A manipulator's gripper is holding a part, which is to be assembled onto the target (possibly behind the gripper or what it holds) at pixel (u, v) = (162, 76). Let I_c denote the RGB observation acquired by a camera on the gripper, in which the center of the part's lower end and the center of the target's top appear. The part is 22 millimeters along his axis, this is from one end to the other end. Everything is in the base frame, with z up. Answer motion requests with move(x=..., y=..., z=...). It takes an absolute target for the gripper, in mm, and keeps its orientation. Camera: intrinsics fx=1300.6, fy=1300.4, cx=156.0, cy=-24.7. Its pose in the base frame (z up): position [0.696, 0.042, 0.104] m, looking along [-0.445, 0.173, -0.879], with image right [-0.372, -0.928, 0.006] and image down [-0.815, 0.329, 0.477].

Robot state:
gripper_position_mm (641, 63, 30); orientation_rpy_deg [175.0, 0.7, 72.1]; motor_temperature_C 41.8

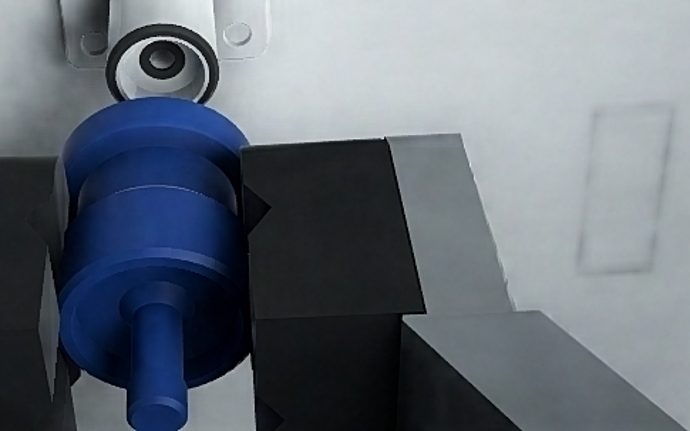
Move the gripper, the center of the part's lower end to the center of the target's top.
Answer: move(x=647, y=60, z=27)

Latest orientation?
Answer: [175.0, 0.7, 72.1]
